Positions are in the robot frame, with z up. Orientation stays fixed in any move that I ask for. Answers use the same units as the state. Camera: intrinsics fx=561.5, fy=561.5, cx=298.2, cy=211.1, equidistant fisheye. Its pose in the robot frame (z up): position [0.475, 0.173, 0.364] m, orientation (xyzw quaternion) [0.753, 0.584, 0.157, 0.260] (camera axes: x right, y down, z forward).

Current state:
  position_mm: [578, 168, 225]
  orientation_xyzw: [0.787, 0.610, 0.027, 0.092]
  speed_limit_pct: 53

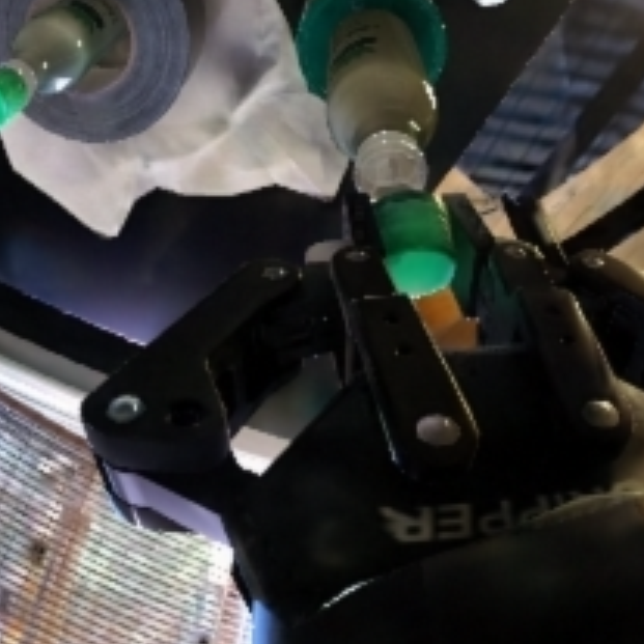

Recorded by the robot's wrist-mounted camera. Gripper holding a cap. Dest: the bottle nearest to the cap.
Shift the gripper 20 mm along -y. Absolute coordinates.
[578, 148, 225]
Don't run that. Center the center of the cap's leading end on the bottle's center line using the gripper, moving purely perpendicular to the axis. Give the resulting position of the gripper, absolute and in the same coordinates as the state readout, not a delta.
[580, 165, 225]
